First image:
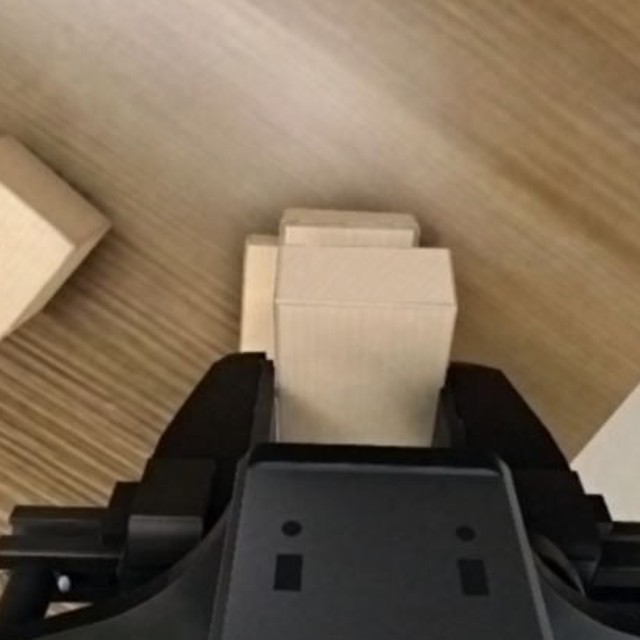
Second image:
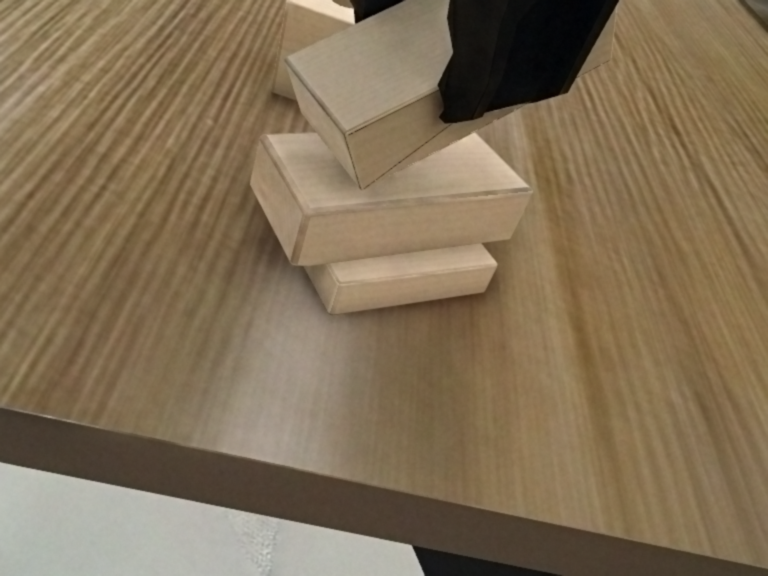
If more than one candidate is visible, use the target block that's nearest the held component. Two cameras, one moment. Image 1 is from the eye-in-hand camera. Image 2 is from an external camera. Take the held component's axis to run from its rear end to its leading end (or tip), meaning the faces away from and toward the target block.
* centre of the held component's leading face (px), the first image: (356, 367)
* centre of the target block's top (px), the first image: (343, 360)
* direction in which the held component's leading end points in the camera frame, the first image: [0.01, -0.73, 0.68]
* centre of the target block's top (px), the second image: (401, 162)
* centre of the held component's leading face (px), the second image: (453, 88)
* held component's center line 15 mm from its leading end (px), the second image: (446, 29)
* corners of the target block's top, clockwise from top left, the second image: (254, 131), (471, 123), (536, 190), (308, 213)
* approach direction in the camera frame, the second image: [-0.26, 0.73, 0.64]
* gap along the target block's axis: 20.0 mm
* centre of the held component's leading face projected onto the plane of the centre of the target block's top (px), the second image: (425, 166)
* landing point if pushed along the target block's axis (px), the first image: (354, 337)

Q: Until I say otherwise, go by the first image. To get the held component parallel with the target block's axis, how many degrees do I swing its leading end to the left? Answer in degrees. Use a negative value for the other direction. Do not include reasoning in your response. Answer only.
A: 1

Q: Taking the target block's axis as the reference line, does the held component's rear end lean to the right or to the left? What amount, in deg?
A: left, 1°

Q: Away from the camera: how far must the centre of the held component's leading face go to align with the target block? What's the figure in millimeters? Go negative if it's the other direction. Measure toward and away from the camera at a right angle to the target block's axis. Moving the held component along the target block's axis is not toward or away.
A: 5.2

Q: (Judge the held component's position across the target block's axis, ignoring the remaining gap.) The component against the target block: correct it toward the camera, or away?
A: away

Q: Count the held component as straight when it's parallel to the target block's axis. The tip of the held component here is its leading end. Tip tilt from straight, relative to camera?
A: 28° toward the camera.

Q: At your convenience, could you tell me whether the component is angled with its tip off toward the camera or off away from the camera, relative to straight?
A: Toward

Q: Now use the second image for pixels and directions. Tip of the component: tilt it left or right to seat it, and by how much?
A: Left by 20°

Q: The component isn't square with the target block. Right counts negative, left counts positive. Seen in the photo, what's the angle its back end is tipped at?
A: 20°
